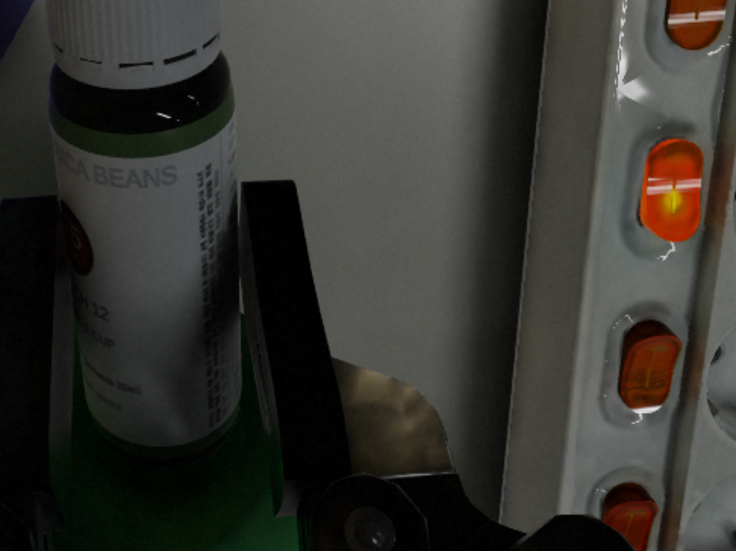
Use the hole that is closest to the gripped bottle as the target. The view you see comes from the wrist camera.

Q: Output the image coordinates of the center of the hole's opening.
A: [166, 423]
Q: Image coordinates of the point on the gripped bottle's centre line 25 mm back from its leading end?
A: [156, 292]
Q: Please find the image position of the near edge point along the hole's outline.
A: [162, 494]
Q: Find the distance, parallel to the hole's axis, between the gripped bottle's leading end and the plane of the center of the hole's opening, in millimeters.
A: 5 mm
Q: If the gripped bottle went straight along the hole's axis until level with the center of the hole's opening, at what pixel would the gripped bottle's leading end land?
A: [164, 432]
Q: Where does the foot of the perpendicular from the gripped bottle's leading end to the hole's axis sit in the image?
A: [167, 403]
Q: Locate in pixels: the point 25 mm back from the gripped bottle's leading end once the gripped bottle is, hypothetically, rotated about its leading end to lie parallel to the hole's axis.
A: [170, 296]
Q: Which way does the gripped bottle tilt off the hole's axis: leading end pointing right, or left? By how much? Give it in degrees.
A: 5° right
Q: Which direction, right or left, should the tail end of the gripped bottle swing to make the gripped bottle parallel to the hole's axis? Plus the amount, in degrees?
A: 5° right
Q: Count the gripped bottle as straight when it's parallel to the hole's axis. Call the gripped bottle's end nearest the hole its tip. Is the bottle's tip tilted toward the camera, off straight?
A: Yes.
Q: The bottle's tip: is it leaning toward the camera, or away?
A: toward
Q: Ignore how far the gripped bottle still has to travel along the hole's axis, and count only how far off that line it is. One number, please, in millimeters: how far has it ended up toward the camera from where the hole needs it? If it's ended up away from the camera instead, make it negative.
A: +2 mm
